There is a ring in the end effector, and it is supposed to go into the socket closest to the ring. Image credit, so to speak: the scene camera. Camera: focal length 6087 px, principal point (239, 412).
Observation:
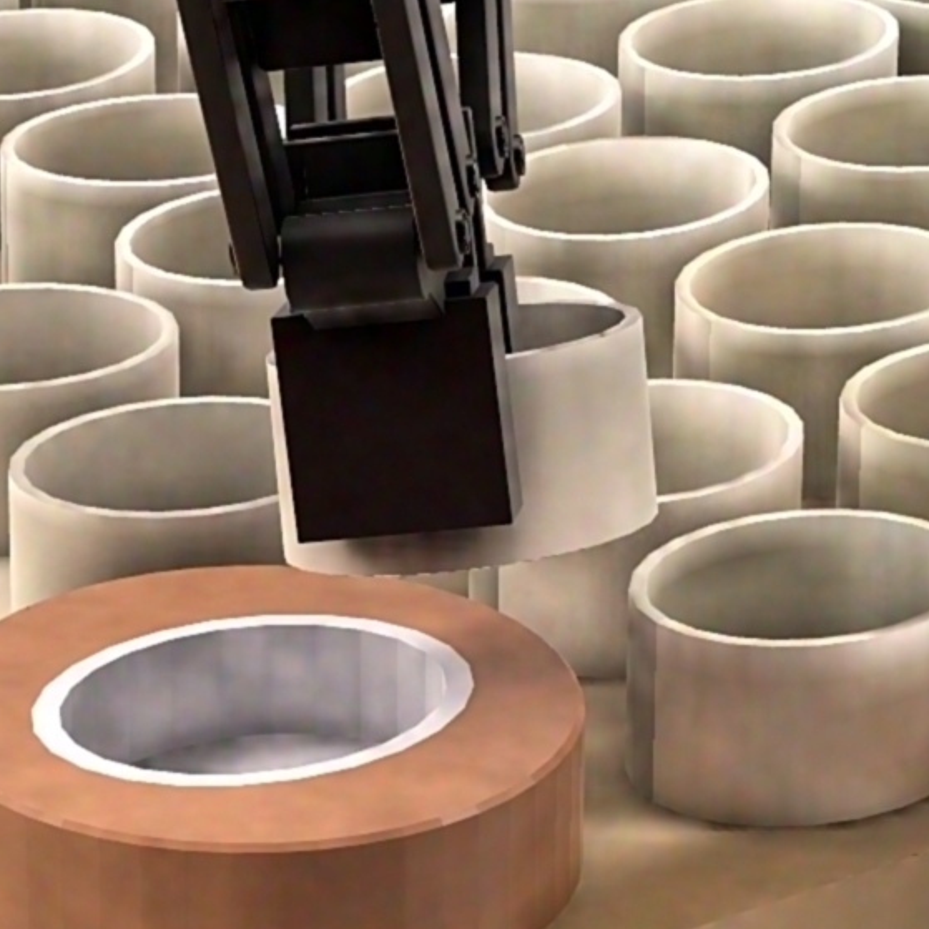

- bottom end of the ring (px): (471, 535)
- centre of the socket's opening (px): (253, 697)
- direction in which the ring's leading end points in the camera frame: [0.09, 0.98, 0.18]
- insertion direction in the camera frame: [0.01, 0.92, 0.38]
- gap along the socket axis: 12.4 mm
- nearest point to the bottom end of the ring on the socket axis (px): (252, 566)
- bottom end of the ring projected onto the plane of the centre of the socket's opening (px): (471, 665)

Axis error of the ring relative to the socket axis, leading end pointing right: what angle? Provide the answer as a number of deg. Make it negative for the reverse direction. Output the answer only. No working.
5

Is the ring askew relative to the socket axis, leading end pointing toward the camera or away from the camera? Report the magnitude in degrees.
toward, 12°

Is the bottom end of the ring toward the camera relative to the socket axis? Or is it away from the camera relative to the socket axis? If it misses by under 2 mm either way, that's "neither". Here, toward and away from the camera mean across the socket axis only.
away

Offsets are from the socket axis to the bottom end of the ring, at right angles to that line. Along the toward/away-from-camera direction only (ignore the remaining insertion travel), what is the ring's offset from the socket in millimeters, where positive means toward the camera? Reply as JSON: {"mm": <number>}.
{"mm": -6.6}
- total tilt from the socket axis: 13°
